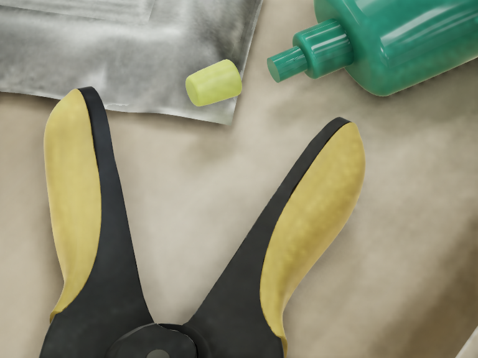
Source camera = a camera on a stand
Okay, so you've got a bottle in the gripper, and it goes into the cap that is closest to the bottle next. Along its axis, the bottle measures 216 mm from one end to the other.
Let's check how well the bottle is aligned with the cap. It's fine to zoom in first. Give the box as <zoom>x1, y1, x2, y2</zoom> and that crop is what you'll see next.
<zoom>190, 0, 340, 150</zoom>
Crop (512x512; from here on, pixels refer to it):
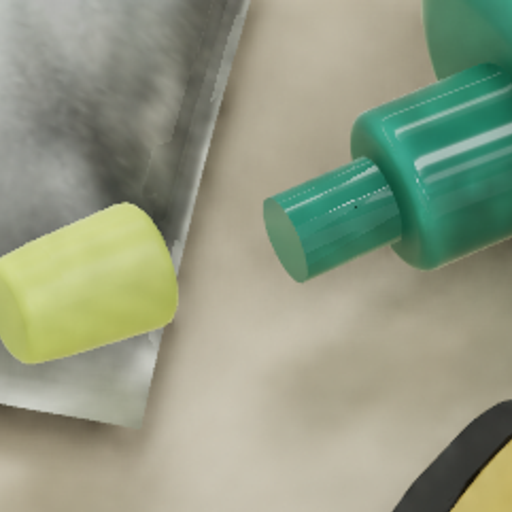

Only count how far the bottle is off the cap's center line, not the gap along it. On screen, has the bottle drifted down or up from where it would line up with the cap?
Down

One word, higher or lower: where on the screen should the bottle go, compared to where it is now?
higher

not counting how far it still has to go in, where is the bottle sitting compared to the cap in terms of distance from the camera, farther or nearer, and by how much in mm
farther, 3 mm

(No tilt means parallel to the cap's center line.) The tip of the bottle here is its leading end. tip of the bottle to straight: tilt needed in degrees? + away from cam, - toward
-5°

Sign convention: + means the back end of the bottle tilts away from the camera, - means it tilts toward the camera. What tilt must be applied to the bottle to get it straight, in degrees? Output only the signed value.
+5

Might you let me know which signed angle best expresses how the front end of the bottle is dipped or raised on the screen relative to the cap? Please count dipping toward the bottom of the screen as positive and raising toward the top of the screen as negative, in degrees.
+3°

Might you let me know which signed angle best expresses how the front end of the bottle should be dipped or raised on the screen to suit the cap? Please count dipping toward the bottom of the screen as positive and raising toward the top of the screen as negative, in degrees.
-3°
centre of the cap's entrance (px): [150, 262]
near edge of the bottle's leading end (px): [298, 236]
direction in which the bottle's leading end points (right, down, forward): [-0.88, 0.40, -0.24]
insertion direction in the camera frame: [-0.88, 0.35, -0.34]
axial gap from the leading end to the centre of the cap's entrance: 15 mm
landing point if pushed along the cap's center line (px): [146, 291]
